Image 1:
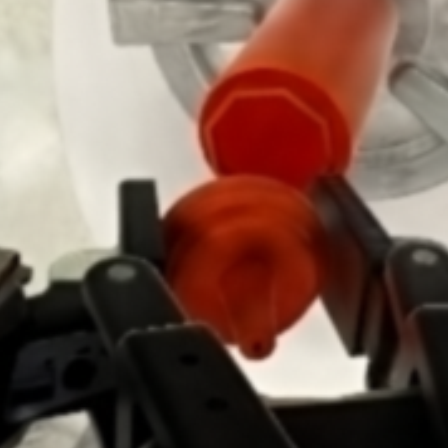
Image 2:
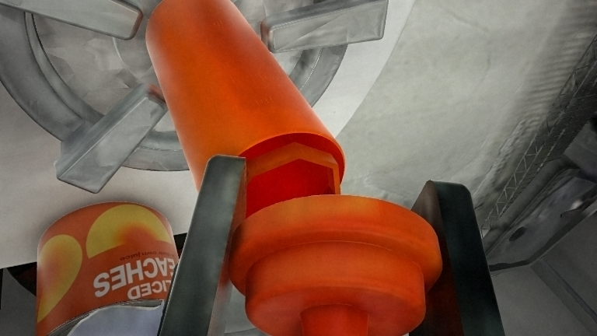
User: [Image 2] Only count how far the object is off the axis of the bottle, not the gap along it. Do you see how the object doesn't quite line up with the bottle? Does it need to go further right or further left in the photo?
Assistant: It needs to go further left.
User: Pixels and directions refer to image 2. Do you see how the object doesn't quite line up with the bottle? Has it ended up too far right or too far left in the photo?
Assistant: It's ended up too far right.
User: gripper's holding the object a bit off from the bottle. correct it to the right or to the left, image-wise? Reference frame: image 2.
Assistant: to the left
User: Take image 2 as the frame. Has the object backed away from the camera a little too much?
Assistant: No
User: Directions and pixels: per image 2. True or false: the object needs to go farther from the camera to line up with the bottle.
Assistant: True
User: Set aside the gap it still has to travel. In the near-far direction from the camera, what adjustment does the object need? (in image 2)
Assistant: Move it farther from the camera.
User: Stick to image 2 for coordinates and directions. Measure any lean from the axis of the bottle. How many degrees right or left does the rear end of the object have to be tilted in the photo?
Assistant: 26° right.
